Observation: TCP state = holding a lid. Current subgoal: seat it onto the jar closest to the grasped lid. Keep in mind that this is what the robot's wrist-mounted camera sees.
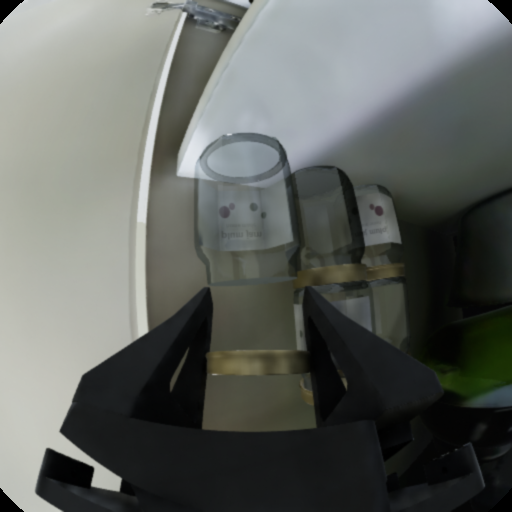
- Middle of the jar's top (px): [252, 282]
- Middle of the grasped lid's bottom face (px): [258, 355]
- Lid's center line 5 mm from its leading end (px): [258, 365]
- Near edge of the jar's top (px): [252, 278]
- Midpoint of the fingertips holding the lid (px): [257, 296]
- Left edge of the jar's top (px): [208, 285]
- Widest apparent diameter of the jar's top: 90 px
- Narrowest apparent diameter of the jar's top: 7 px
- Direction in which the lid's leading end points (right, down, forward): [-0.01, -0.88, 0.48]
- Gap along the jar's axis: 34 mm
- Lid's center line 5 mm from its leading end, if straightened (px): [259, 365]
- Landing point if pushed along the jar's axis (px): [252, 282]
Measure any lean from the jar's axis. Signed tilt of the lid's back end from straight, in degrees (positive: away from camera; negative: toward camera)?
-18°
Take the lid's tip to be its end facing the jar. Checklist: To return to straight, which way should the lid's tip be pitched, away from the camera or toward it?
The tip should be pitched 18° toward the camera.
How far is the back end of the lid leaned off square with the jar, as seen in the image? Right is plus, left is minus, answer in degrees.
-4°
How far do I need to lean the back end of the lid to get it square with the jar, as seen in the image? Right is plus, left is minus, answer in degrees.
4°
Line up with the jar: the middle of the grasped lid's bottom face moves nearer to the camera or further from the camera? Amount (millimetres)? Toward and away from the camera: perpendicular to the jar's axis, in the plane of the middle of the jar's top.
Can't tell exactly from this view: probably between 18 mm nearer and 10 mm further. A closer look or another angle would help.
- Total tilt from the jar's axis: 19 degrees
